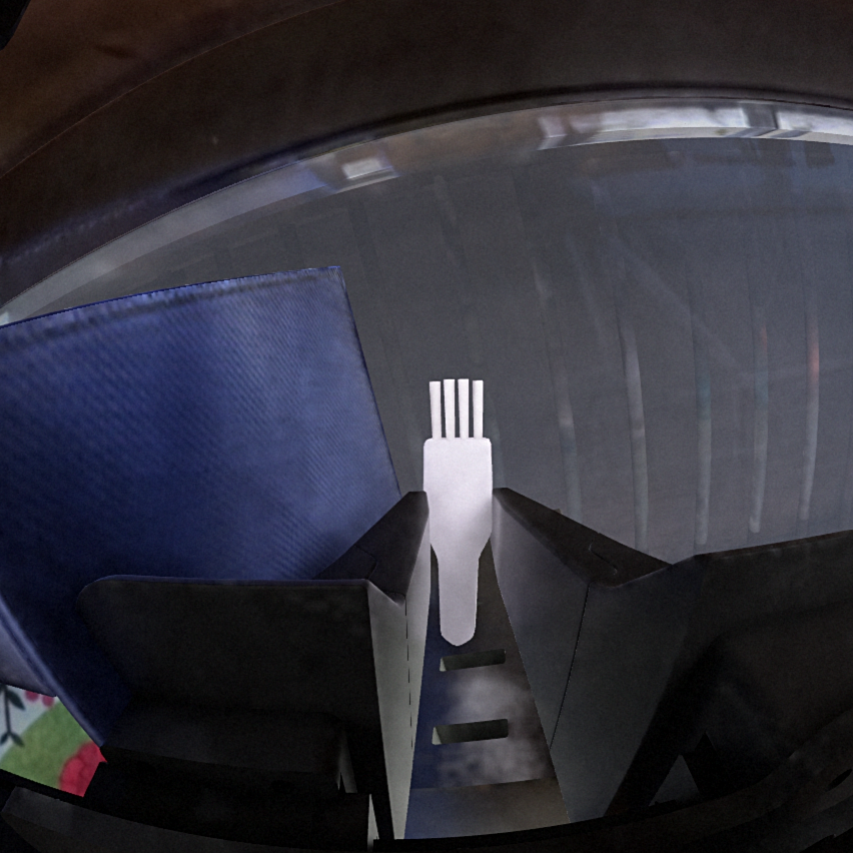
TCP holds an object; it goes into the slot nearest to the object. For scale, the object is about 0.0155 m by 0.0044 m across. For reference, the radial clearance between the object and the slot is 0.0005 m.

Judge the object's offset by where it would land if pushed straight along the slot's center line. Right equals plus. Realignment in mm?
2.3 mm
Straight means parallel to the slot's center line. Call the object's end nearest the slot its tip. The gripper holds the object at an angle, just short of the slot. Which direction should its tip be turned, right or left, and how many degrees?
Right, 14 degrees
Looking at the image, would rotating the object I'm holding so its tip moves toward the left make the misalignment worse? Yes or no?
Yes
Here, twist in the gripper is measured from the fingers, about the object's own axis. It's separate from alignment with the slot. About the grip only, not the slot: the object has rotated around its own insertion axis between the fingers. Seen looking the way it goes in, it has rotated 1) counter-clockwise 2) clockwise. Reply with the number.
2
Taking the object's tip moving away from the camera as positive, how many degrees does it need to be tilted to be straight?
11°
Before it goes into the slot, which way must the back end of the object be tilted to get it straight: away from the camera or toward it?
The back end must be tilted 11° toward the camera.
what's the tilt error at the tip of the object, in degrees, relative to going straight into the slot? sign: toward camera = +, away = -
+11°
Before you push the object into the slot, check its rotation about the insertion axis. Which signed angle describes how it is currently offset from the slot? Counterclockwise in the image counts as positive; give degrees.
-2°
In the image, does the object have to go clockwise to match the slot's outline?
No.
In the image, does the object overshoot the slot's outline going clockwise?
Yes.
